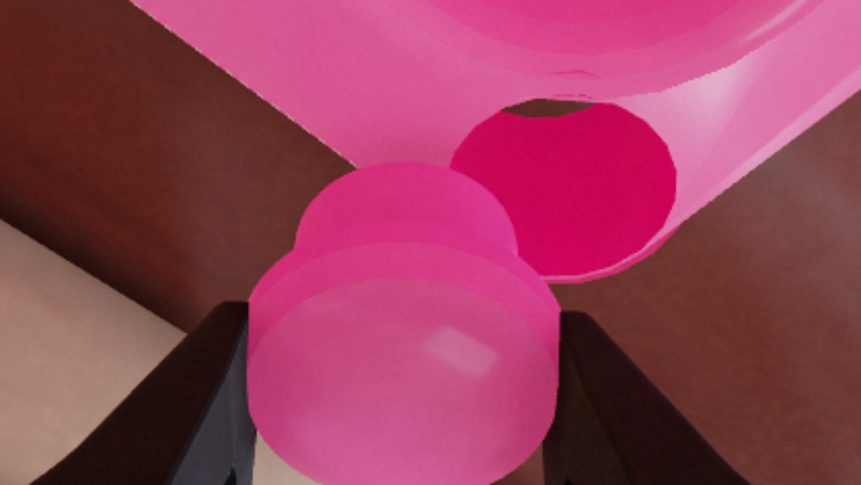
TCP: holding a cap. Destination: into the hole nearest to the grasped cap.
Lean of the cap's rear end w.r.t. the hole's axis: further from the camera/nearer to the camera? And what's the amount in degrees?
nearer, 1°
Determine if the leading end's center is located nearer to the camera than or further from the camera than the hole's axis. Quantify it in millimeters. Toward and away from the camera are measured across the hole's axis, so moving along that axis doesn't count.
0 mm
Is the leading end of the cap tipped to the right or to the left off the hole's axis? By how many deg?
left, 1°
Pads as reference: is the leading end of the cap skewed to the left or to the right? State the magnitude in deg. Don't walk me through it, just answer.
0°
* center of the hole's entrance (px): (560, 189)
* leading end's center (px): (406, 251)
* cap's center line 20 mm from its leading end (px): (401, 397)
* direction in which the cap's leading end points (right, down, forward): [0.02, -0.56, 0.83]
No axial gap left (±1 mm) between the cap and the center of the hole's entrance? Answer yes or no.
no
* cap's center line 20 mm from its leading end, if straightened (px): (399, 399)
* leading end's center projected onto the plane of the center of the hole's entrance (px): (408, 197)
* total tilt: 1°
